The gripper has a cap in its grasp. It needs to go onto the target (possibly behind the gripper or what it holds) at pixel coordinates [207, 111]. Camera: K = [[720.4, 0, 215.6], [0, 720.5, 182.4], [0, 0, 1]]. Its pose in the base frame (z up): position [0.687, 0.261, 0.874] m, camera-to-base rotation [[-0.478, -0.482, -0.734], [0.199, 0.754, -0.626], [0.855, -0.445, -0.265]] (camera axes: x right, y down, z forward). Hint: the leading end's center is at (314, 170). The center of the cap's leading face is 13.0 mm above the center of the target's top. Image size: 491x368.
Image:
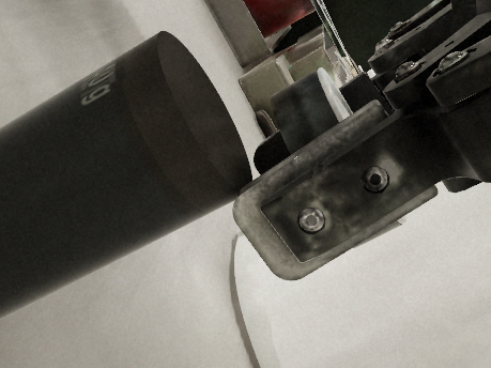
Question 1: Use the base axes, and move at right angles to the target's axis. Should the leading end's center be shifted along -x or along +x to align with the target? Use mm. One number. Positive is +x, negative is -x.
25.2
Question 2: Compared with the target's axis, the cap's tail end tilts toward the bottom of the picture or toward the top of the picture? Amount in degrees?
Up, 1.5 degrees
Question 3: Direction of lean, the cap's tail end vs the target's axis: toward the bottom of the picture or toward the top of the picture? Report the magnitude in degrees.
Up, 1.5 degrees
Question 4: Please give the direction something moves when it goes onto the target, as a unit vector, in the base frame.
[0.00, 0.00, -1.00]
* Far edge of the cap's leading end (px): (321, 161)
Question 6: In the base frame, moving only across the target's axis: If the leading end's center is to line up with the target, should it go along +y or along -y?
-y
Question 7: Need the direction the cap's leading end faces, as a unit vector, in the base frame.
[-0.02, 0.02, -1.00]
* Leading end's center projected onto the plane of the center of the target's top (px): (265, 195)
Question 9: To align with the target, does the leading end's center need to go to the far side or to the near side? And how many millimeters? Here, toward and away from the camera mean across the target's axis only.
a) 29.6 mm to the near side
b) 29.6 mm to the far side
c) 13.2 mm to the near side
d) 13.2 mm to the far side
c
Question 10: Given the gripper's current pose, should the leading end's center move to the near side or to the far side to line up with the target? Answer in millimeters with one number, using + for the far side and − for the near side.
-13.2
